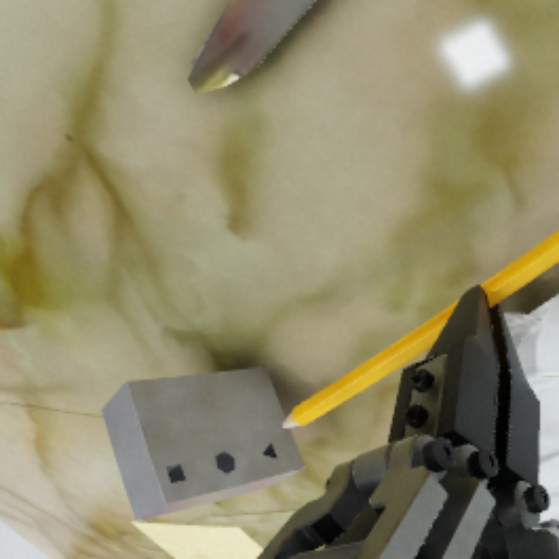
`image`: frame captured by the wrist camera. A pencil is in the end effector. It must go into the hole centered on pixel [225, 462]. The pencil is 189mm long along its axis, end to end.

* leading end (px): (281, 427)
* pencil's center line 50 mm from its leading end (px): (380, 365)
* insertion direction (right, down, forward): [-0.67, 0.58, 0.47]
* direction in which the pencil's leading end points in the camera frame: [-0.74, 0.58, 0.35]
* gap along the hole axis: 28.4 mm
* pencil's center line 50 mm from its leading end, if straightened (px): (367, 370)
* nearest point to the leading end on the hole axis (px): (262, 439)
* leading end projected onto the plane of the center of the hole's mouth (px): (243, 452)

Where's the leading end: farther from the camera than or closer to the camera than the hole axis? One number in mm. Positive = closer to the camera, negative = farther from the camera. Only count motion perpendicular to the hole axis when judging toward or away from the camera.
-9.9

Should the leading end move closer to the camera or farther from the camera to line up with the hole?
closer

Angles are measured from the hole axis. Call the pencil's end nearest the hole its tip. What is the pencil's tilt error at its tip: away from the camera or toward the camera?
The tip is off by 7.8° toward the camera.

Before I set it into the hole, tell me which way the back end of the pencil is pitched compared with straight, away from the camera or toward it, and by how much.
Away from the camera by 7.8°
